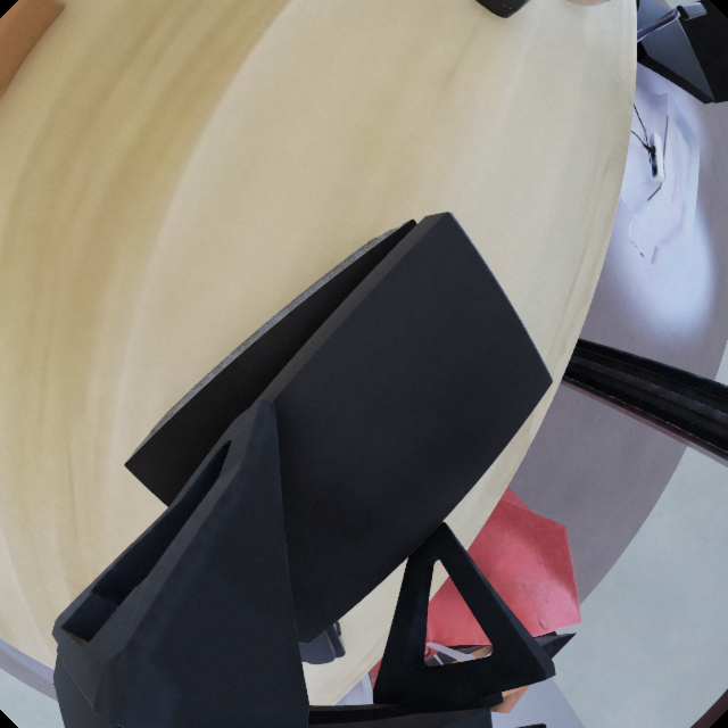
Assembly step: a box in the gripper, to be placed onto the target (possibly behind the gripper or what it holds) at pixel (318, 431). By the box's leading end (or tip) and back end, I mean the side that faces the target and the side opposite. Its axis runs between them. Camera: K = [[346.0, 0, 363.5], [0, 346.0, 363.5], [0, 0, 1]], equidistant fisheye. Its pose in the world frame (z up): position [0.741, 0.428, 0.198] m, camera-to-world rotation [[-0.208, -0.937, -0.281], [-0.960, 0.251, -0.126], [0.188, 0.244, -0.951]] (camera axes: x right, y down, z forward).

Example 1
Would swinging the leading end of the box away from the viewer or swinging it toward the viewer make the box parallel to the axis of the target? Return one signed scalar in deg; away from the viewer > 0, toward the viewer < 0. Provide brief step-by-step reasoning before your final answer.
Leading end at [349, 471]
10 mm back along its center line: [359, 486]
If it were straight, that would be at [354, 486]
The difference has a component of 1.3 px away from the viewer
At about 2.37 px/mm, that's 1.3 / 2.37 = 0.5 mm
Its back end leans asin(0.5 / 10) = 3° that way, so its leading end points toward the viewer
=> 3

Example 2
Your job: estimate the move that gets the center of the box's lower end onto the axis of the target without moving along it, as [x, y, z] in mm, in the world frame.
[8.4, 7.8, 0.0]

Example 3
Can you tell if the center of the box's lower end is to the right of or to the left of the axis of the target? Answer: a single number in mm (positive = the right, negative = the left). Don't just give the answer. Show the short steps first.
Leading end at [349, 471], target at [318, 431]
Gap along the axis ≈ 22.4 mm
Pushed straight on, it lands at [341, 443]
Its miss has a component of 19.8 px to the right
Scale that way ≈ 2.41 px/mm
Offset = 19.8 / 2.41 = 8.2 mm
=> 8.2

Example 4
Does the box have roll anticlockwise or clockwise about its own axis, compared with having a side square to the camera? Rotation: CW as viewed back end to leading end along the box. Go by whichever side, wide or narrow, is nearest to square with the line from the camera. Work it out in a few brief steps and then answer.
Across its leading end, its midline runs from [224, 600] to [490, 305]
Square to the camera, that would run from [177, 575] to [510, 353]
So it's rolled about 17° anticlockwise
=> Anticlockwise

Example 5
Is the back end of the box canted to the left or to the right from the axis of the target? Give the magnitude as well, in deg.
Right, 11°

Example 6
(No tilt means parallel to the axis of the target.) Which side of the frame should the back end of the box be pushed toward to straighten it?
Left

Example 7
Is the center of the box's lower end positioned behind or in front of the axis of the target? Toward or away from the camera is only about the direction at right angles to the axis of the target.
Behind

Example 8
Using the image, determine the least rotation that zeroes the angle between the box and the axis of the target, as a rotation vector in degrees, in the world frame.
[-11, 4, 0]

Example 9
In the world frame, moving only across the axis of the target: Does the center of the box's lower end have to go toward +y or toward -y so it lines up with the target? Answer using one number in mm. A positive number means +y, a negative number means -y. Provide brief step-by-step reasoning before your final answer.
Move to the right ≈ -8.2 mm, along [-0.05, -1.00, 0.00]
Move away from the viewer ≈ -8.0 mm, along [-1.00, 0.05, 0.00]
y: -8.2 × -1.0 + -8.0 × 0.05 = 7.8 mm
=> 7.8

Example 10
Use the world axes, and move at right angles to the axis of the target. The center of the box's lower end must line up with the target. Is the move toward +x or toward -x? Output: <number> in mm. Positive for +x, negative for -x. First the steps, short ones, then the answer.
Move to the right ≈ -8.2 mm, along [-0.05, -1.00, 0.00]
Move away from the viewer ≈ -8.0 mm, along [-1.00, 0.05, 0.00]
x: -8.2 × -0.05 + -8.0 × -1.0 = 8.4 mm
=> 8.4

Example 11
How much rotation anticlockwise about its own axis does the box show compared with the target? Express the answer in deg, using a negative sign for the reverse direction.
8

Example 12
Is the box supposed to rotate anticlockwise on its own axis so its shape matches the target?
No
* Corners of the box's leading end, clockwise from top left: [425, 215], [531, 373], [301, 623], [130, 558]
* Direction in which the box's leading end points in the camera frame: [-0.38, -0.25, 0.89]
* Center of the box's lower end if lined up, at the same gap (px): [322, 458]
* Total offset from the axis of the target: 11.5 mm
